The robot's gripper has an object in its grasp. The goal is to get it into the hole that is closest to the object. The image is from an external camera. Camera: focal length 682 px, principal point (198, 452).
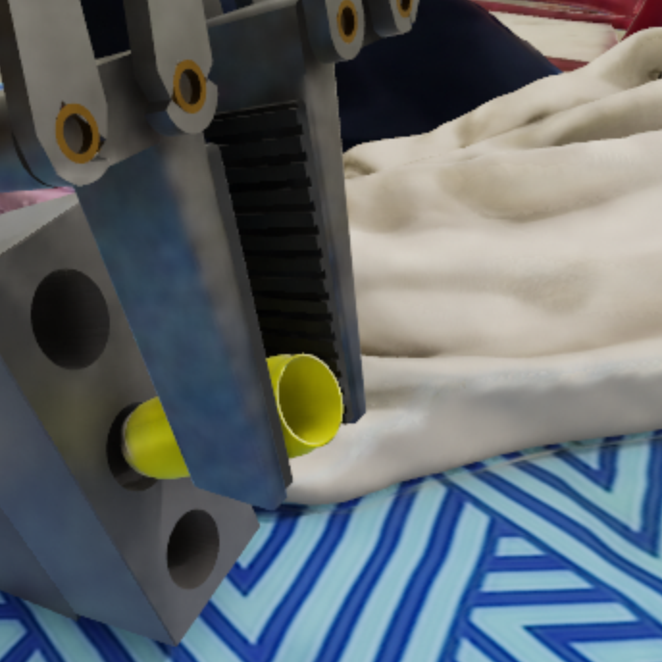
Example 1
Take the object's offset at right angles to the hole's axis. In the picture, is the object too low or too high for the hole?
It's too high in the picture.
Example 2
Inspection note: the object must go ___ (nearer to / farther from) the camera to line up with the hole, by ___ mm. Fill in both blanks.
Farther from, 1.2 mm
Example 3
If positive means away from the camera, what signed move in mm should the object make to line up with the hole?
+1.2 mm
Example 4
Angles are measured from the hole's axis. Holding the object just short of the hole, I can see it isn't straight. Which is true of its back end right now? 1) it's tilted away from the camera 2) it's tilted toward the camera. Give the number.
2
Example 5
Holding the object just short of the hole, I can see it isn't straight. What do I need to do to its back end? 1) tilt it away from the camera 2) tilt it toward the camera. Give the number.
1
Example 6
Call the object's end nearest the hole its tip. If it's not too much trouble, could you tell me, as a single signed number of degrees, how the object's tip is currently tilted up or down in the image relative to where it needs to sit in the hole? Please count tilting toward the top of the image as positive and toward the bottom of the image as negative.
-10°
